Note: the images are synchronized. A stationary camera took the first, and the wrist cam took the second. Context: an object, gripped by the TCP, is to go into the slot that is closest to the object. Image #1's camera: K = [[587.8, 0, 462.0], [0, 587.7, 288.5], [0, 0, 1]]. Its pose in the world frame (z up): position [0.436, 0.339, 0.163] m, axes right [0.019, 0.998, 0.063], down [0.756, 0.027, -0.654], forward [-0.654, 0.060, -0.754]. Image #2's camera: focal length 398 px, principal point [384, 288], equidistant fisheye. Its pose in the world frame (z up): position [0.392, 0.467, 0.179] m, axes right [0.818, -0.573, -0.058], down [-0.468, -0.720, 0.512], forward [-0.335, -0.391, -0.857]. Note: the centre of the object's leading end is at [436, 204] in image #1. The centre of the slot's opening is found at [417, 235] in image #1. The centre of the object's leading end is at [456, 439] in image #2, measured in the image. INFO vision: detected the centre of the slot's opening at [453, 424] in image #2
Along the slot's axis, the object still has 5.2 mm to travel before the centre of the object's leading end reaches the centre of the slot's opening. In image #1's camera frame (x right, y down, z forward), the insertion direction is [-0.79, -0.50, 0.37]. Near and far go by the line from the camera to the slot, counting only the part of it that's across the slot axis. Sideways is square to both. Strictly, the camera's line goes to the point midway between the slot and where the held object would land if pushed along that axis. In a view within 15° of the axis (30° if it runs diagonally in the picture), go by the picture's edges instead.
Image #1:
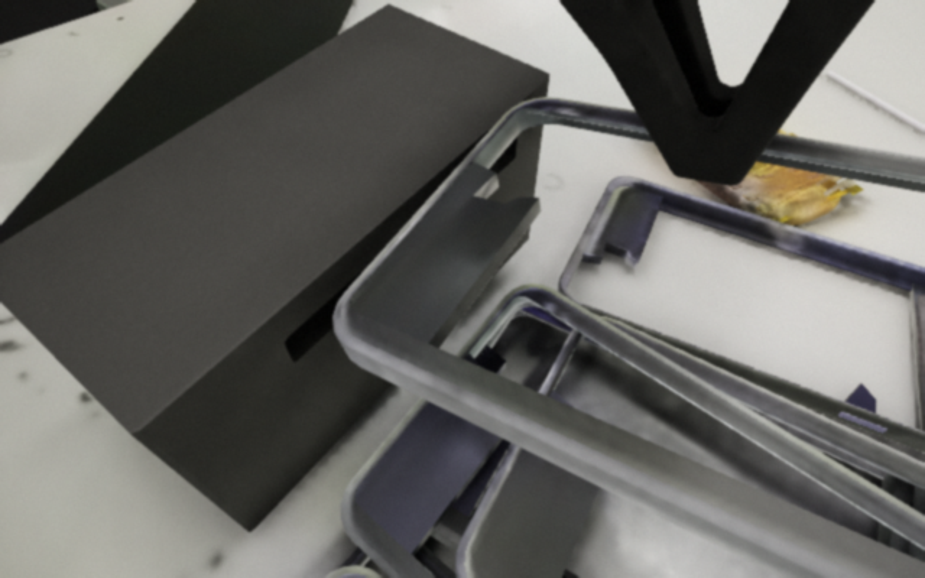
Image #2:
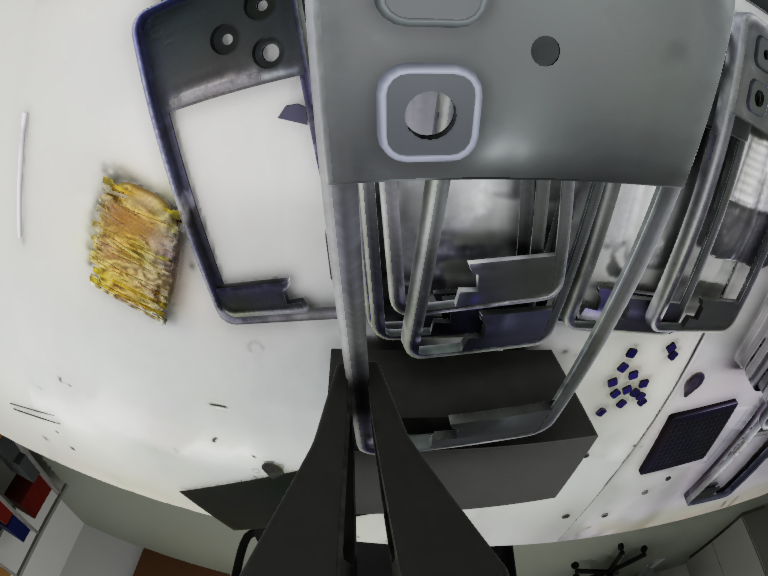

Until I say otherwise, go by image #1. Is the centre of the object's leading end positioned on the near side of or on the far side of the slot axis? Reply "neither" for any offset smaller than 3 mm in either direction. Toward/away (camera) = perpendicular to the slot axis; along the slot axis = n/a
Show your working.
Image #1: leading end at [436, 204], slot at [417, 235]
Image #2: leading end at [456, 439], slot at [453, 424]
Let g be the gap along the axis, d the offset away from image #1's camera, and s the offset downward in image #1
s ≈ -8.5 mm
In image #1 it looks 0.0 mm out along the axis: 0.88 g + 0.47 d + 0.02 s = 0.0
In image #2 it looks 3.2 mm across the axis (right is positive): -0.84 d + 0.55 s = 3.2
Solving: g = 5.2 mm, d = -9.4 mm
So: Near side
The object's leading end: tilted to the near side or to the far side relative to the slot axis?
Far side
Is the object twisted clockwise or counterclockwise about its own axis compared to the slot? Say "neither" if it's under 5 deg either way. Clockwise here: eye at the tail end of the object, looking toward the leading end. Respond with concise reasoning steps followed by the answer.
Across its leading end, its midline runs from [333, 321] to [516, 114]
Matched to the slot, that would run from [331, 317] to [516, 118]
So it's rolled about 2° counterclockwise
So: neither
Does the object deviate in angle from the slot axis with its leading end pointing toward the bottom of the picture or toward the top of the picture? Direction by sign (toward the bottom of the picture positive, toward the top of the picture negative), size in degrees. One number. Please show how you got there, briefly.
Leading end at [436, 204]
50 mm back along its center line: [650, 266]
If it were straight, that would be at [632, 317]
The difference has a component of 50.7 px toward the top of the picture
At about 5.26 px/mm, that's 50.7 / 5.26 = 9.6 mm
Its tail end leans asin(9.6 / 50) = 11° that way, so its leading end points toward the bottom of the picture
So: 11
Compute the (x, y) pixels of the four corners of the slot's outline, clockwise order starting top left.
[283, 341], [517, 130], [515, 157], [294, 363]
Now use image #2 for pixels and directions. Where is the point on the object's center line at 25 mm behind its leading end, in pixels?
[465, 411]
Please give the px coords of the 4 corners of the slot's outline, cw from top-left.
[359, 417], [533, 412], [539, 427], [359, 434]
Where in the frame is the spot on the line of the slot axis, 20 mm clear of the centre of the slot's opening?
[461, 394]
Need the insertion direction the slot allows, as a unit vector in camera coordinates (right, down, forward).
[-0.07, 0.85, 0.51]
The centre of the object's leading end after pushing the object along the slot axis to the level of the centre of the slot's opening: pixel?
[453, 446]
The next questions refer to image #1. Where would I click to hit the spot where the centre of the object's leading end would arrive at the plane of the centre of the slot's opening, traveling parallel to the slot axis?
[419, 194]
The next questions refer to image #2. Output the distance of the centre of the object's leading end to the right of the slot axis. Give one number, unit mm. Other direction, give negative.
3.4
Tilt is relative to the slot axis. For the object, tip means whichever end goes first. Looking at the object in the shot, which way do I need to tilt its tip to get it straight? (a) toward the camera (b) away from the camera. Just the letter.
a
